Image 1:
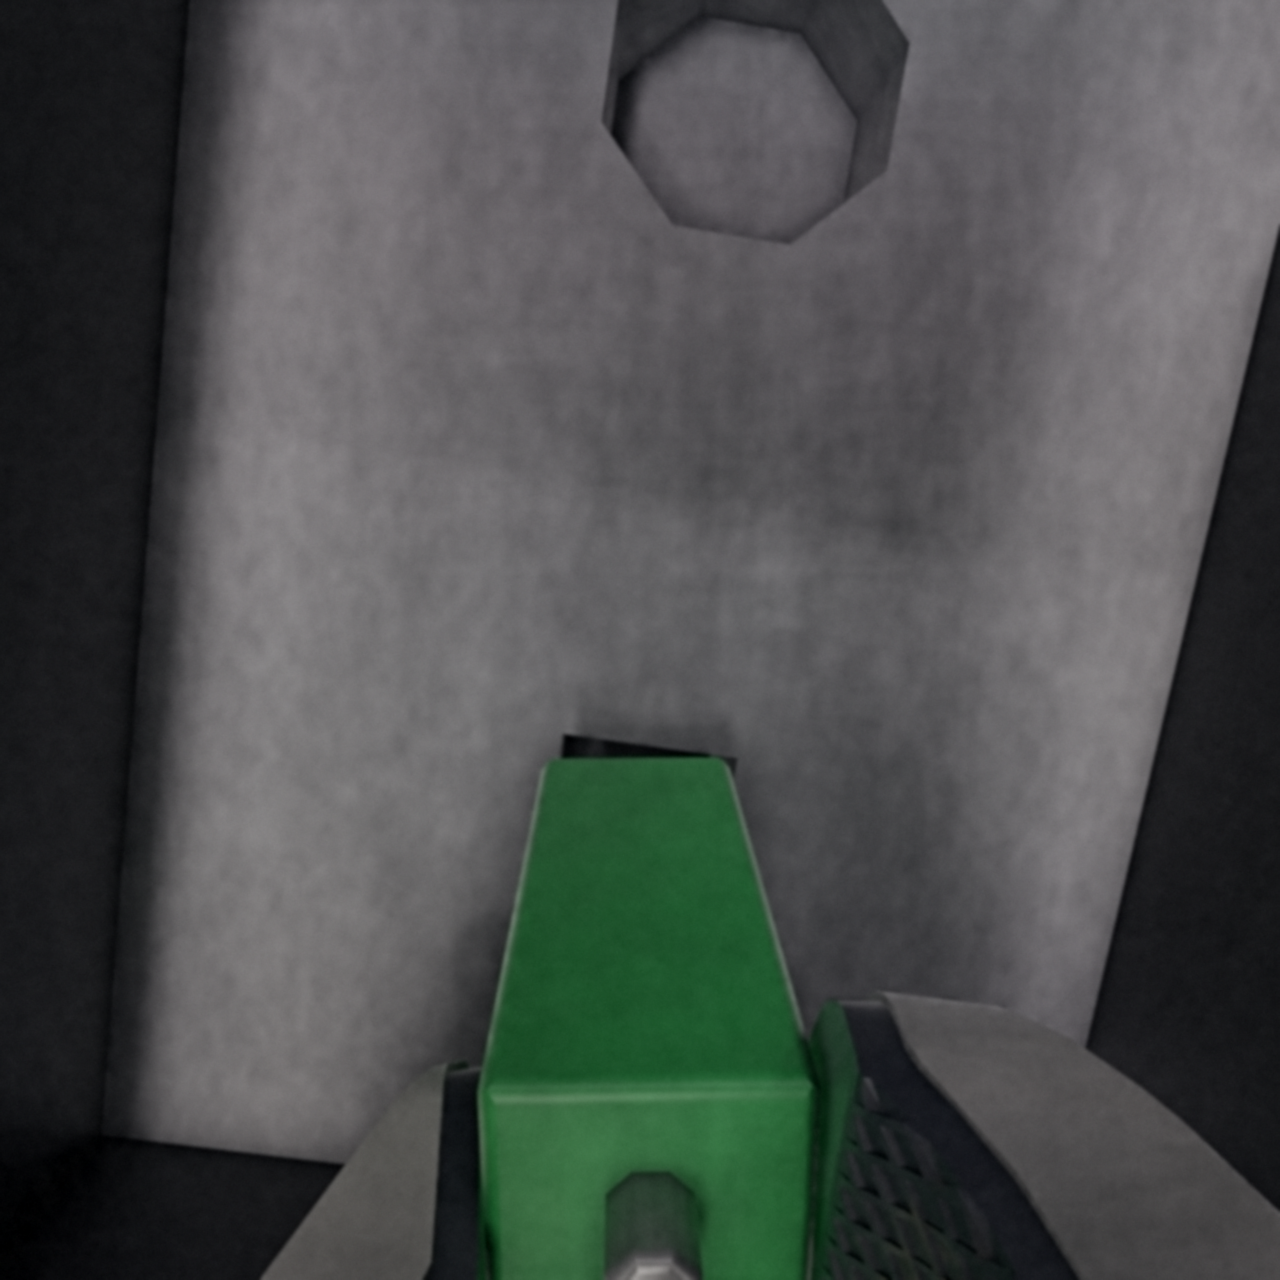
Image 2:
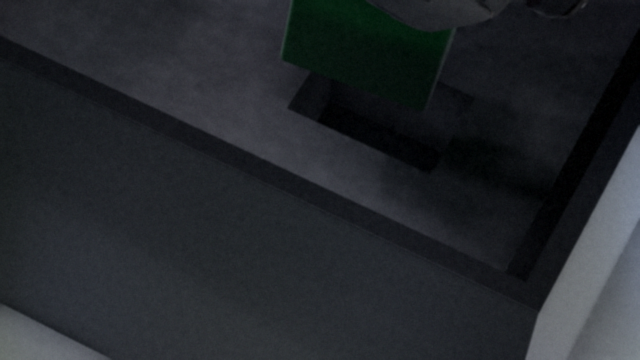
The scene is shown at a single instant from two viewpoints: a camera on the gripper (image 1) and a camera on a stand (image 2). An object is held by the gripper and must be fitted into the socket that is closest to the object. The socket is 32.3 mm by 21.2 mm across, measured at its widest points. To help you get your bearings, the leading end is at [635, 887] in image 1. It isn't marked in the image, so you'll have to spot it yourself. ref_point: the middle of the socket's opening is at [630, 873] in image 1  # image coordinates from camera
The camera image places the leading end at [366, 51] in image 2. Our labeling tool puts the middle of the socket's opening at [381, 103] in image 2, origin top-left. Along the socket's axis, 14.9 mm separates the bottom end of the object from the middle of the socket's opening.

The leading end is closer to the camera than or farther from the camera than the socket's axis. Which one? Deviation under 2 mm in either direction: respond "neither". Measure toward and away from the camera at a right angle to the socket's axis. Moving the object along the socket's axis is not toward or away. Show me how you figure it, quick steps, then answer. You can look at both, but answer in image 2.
Image 2: leading end at [366, 51], socket at [381, 103]
Image 1: leading end at [635, 887], socket at [630, 873]
Let g be the gap along the axis, d the offset away from image 2's camera, and s the offset to the right in image 2
s ≈ -4.2 mm
In image 2 it looks 9.6 mm out along the axis: 0.57 g + 0.82 d + 0.01 s = 9.6
In image 1 it looks 0.5 mm across the axis (right is positive): 0.98 d + 0.19 s = 0.5
Solving: g = 15.0 mm, d = 1.3 mm
=> neither
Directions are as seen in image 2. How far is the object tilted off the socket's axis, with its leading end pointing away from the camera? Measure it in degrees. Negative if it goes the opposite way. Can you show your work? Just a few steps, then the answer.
If it were straight, the object would be seen about 36° from end-on
It's seen about 35° from end-on
Its back end leans 36 - 35 = 1° closer to the camera, so its leading end points farther from the camera
=> 1
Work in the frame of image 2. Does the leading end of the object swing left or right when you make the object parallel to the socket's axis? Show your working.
Leading end at [366, 51]
10 mm back along its center line: [373, 22]
If it were straight, that would be at [369, 20]
The difference has a component of 4.8 px right
At about 5.26 px/mm, that's 4.8 / 5.26 = 0.9 mm
Its back end leans asin(0.9 / 10) = 5° that way, so its leading end points left
=> Right
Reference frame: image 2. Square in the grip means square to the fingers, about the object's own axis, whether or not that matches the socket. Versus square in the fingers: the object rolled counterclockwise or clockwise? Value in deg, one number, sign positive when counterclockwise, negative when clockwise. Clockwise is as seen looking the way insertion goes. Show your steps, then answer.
Across its leading end, its midline runs from [293, 25] to [438, 78]
Square in the fingers, that would run from [293, 25] to [438, 77]
So it's rolled about 0°
=> 0
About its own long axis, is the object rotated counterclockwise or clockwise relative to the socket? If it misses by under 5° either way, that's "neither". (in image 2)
Counterclockwise
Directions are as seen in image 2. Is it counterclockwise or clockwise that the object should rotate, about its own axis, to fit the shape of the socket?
Clockwise
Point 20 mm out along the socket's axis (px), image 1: [632, 949]
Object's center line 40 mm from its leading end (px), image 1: [645, 1177]
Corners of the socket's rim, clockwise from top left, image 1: [561, 732], [738, 757], [695, 1007], [524, 985]
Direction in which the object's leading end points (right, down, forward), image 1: [-0.02, -0.25, 0.97]
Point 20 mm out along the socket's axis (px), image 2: [388, 44]
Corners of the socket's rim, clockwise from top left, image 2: [334, 33], [476, 97], [430, 175], [285, 108]
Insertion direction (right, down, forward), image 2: [-0.04, 0.53, 0.85]
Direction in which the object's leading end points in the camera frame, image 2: [-0.13, 0.50, 0.86]
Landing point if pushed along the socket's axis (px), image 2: [361, 95]
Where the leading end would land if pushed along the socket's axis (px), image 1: [633, 838]
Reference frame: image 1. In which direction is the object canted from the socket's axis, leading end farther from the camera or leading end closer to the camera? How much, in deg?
Closer, 5°
